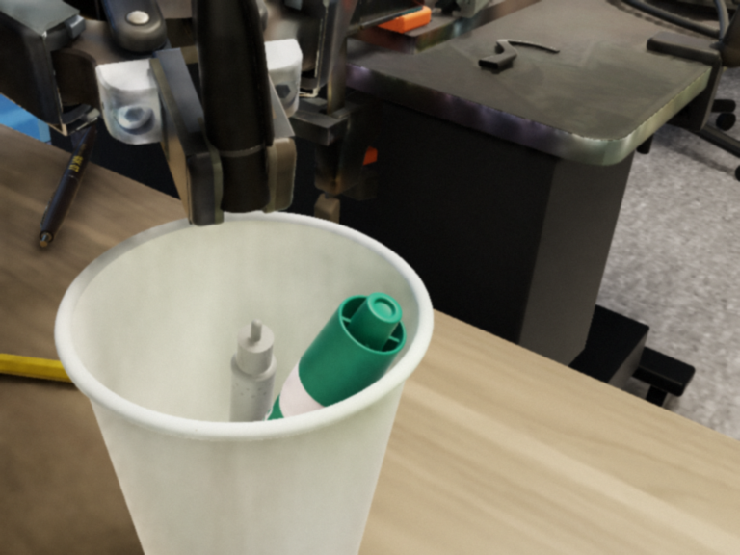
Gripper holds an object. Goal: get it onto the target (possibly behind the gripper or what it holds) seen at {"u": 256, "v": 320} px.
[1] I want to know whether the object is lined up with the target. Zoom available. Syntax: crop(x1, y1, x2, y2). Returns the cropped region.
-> crop(90, 50, 400, 360)
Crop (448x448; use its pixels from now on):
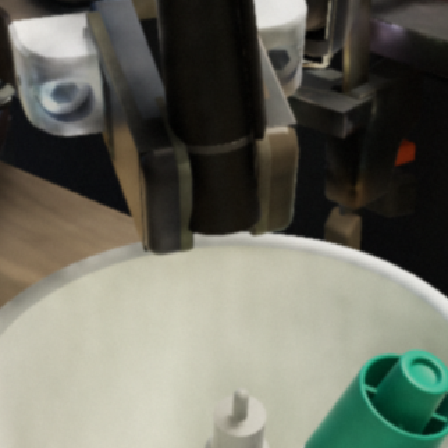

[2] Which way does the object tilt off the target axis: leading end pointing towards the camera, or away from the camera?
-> towards

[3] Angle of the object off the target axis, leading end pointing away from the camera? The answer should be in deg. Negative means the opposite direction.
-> -1.8

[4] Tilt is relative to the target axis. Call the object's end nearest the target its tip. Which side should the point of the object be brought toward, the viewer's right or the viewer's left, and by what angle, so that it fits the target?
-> The viewer's left, 4.5°

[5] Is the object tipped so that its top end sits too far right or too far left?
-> left

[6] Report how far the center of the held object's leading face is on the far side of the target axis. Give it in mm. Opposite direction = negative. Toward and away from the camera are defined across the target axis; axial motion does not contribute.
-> 0.6

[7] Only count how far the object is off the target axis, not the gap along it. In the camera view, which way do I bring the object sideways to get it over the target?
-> To the right

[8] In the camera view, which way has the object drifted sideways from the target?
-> To the left

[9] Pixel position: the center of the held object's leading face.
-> (221, 216)

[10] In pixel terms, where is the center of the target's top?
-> (241, 390)

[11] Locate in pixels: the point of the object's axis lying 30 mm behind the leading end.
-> (200, 23)

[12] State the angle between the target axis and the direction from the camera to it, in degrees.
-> 53.3°

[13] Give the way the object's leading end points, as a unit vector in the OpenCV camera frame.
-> [0.02, 0.84, 0.54]

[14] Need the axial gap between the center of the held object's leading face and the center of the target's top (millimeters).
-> 32.5 mm

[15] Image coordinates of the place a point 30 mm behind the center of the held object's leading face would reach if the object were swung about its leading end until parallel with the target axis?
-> (217, 25)

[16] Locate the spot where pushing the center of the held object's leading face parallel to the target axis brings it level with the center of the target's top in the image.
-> (225, 388)

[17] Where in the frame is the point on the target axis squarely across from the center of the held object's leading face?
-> (239, 218)

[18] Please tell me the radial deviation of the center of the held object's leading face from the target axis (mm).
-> 2.6 mm
